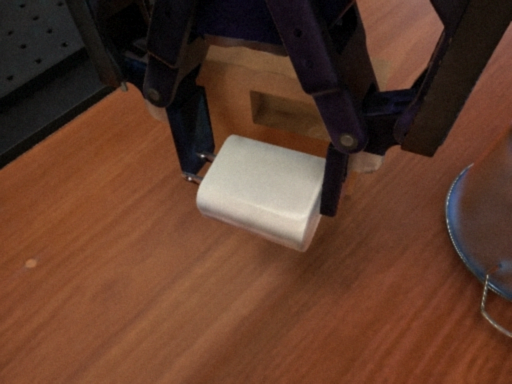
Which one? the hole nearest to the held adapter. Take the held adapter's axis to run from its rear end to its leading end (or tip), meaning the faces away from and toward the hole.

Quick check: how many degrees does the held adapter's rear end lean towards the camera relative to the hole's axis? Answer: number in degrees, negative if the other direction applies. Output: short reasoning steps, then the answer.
If it were straight, the held adapter would be seen about 58° from end-on
It's seen about 59° from end-on
Its rear end leans 59 - 58 = 1° further from the camera, so its leading end points nearer to the camera
Final answer: -1

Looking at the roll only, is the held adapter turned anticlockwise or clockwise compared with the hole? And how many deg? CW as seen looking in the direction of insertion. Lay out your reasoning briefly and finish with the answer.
Across its leading end, its midline runs from (238, 142) to (335, 168)
Matched to the hole, that would run from (237, 139) to (335, 171)
So it's rolled about 6° anticlockwise
Final answer: anticlockwise, 6°

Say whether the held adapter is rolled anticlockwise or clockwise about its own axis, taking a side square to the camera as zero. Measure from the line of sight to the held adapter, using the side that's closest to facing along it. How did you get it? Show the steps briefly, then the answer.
Across its leading end, its midline runs from (238, 142) to (335, 168)
Square to the camera, that would run from (237, 132) to (332, 177)
So it's rolled about 20° anticlockwise
Final answer: anticlockwise

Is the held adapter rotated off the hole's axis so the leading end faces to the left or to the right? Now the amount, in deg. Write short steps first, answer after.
Leading end at (284, 154)
30 mm back along its center line: (257, 211)
If it were straight, that would be at (263, 212)
The difference has a component of 6.3 px to the left
At about 2.41 px/mm, that's 6.3 / 2.41 = 2.6 mm
Its rear end leans asin(2.6 / 30) = 5° that way, so its leading end points to the right
Final answer: right, 5°

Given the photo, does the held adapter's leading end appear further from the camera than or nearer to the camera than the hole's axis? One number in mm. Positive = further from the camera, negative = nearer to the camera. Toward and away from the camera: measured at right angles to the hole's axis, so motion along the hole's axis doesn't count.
-1.9

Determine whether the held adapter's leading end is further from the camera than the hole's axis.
no
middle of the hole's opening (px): (299, 118)
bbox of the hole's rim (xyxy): [249, 89, 354, 145]
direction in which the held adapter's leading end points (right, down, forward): [0.41, -0.82, 0.40]
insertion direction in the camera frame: [0.32, -0.84, 0.43]
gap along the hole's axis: 23.4 mm
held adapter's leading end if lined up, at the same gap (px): (284, 157)
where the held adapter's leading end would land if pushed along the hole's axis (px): (299, 115)
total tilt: 5°
